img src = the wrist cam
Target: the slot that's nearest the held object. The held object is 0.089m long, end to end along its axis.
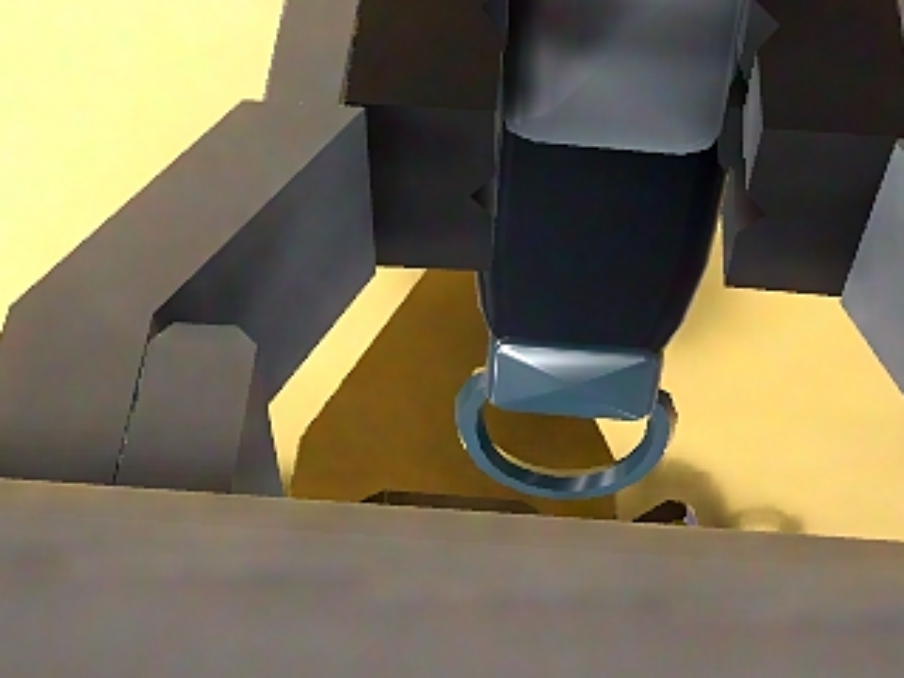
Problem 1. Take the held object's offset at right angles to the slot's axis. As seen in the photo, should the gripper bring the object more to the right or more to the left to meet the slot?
It should bring it more to the left.
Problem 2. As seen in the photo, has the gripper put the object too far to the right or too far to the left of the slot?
It has put it too far to the right.
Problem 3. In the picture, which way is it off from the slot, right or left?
right
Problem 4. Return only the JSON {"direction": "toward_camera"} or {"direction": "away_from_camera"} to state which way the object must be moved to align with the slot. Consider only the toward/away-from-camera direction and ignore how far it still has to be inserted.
{"direction": "away_from_camera"}
